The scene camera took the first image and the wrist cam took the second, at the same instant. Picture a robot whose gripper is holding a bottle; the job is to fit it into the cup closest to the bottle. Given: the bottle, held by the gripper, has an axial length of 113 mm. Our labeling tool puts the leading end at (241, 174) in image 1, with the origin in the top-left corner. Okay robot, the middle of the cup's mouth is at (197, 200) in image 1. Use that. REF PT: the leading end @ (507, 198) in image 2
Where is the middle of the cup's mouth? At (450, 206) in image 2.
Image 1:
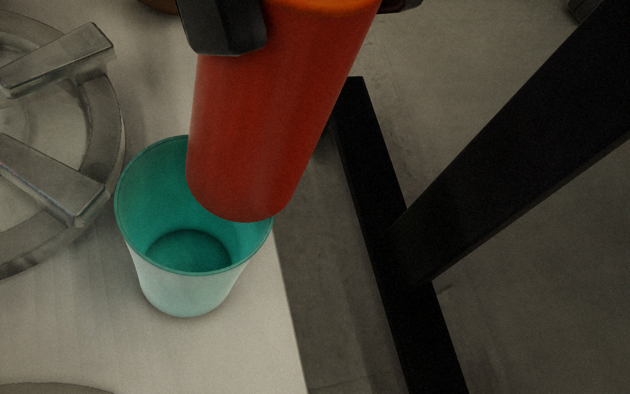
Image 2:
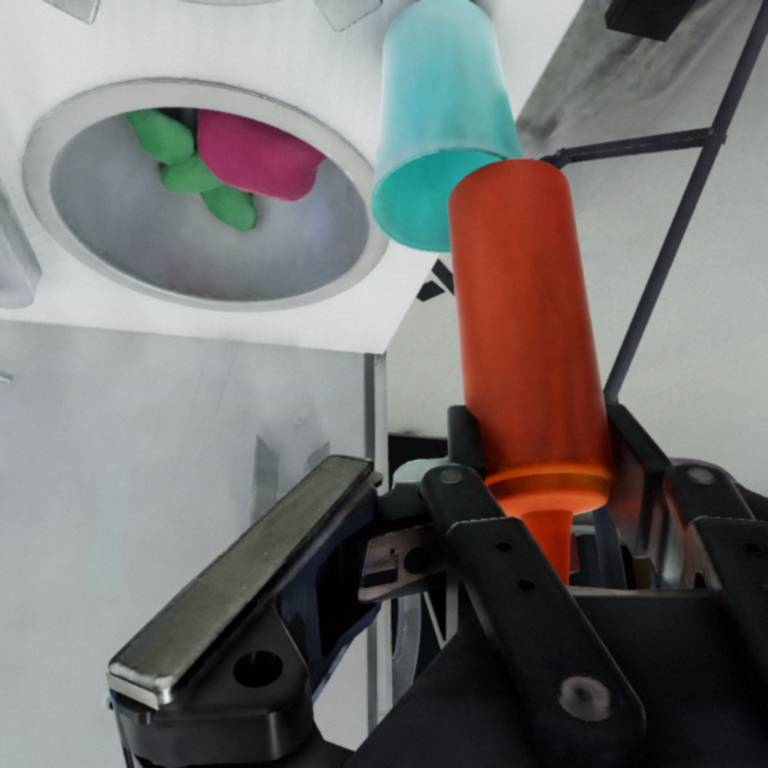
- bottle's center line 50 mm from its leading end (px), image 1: (270, 72)
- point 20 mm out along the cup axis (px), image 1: (202, 167)
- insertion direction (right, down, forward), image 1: [-0.25, 0.45, 0.86]
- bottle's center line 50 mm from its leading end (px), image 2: (525, 350)
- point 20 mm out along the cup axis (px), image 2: (454, 262)
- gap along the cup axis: 0.4 mm
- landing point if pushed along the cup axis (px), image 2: (507, 197)
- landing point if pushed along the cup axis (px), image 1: (241, 174)
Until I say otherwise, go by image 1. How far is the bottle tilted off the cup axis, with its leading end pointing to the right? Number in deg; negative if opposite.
0
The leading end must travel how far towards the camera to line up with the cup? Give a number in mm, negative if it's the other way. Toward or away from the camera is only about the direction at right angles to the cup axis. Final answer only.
+12.2
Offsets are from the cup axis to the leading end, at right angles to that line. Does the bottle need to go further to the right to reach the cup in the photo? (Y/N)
N
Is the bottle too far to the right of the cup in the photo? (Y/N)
Y
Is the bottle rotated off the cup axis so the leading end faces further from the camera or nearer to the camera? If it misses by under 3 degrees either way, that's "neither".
neither
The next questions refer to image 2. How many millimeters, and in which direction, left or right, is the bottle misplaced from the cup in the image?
16.8 mm, right
